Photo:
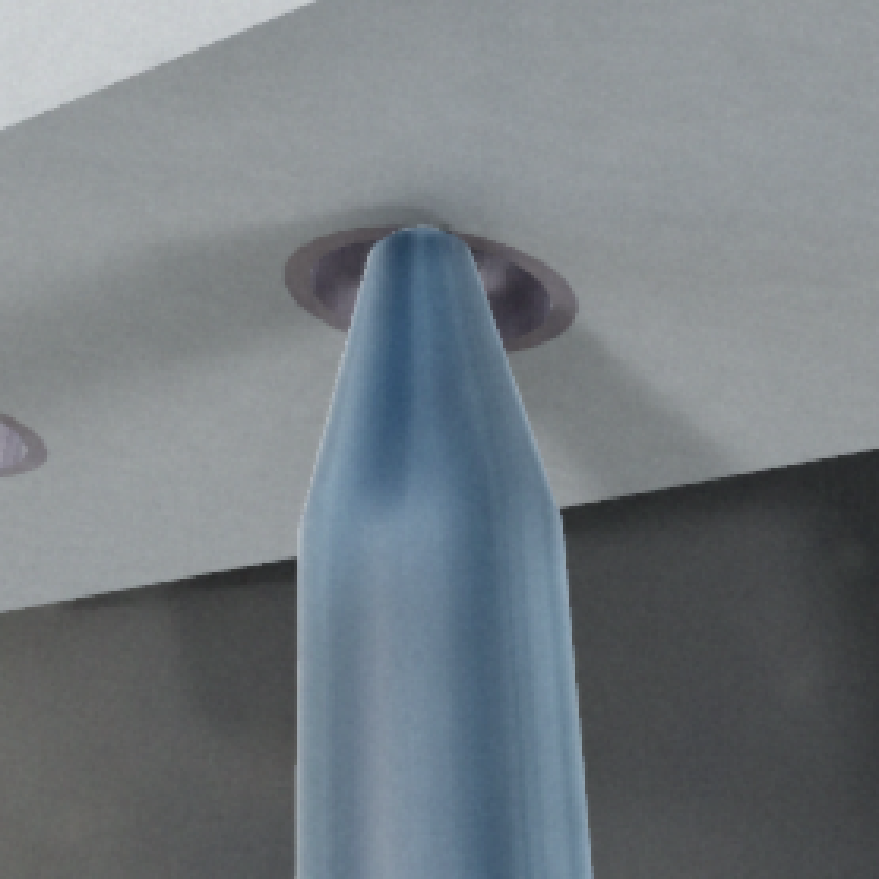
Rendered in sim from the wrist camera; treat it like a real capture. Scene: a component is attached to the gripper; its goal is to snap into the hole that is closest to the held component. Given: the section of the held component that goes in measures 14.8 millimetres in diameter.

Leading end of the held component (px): [419, 245]
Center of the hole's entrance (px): [429, 294]
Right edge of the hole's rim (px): [551, 310]
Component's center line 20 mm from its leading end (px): [431, 547]
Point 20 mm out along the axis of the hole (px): [391, 592]
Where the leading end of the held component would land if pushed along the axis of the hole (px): [422, 217]
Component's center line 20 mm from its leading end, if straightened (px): [376, 564]
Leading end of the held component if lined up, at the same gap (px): [426, 320]
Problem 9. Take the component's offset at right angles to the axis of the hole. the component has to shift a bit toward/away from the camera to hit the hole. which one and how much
away, 11.3 mm
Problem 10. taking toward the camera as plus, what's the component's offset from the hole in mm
+11.3 mm
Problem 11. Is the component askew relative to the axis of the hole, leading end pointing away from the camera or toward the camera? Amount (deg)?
Away, 9°
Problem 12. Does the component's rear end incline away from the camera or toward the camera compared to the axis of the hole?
Toward
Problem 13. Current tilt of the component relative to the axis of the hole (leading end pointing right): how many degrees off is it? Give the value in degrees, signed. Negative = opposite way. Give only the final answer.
-8
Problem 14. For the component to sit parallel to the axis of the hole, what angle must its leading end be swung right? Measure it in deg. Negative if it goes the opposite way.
8
